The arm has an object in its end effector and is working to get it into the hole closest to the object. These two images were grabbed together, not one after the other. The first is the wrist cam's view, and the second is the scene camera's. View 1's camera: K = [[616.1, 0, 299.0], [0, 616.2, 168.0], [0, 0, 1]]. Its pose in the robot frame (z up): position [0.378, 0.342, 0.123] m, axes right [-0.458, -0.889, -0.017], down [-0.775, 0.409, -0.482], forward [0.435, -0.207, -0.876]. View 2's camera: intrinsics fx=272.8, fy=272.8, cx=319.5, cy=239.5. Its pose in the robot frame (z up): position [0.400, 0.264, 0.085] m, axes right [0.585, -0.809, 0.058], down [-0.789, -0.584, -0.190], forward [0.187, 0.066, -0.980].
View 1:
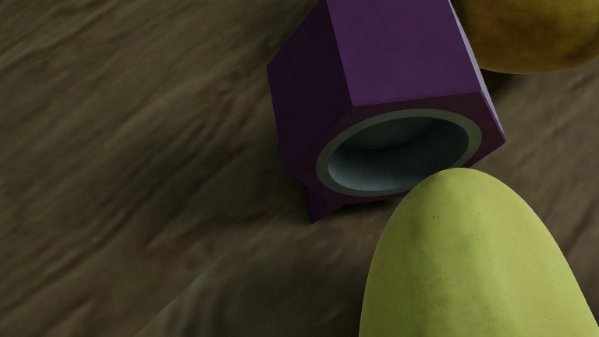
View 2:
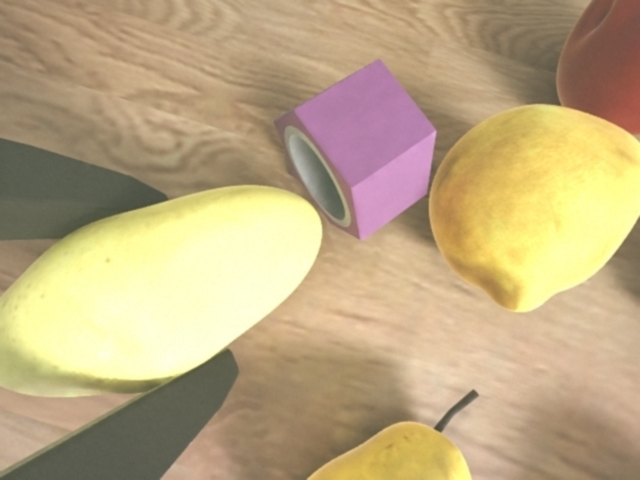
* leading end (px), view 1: (456, 172)
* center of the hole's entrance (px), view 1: (398, 156)
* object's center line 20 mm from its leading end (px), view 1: (463, 251)
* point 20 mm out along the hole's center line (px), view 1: (417, 227)
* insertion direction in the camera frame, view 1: [-0.16, -0.86, 0.48]
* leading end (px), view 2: (318, 215)
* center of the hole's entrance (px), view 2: (316, 180)
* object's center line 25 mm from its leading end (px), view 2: (256, 244)
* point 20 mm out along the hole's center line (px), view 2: (273, 208)
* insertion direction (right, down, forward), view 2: [0.81, -0.57, 0.16]
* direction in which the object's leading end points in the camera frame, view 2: [0.90, -0.42, 0.04]
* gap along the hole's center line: 8.2 mm
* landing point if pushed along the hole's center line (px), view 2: (336, 203)
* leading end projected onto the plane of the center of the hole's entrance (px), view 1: (447, 144)
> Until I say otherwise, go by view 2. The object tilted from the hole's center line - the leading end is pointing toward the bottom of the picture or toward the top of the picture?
down
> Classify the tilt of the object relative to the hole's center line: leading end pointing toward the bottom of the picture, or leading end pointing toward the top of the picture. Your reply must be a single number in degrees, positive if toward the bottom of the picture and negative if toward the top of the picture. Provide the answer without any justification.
9
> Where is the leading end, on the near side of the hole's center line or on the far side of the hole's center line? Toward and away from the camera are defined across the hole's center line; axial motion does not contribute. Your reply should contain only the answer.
near side
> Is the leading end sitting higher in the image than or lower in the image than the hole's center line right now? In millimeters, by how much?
11.4 mm lower
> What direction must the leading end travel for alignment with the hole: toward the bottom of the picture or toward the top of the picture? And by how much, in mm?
11.4 mm up
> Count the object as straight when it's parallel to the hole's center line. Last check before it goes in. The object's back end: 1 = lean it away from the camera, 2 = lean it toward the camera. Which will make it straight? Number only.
2
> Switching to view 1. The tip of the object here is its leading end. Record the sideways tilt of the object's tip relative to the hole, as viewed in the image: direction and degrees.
Right, 12°
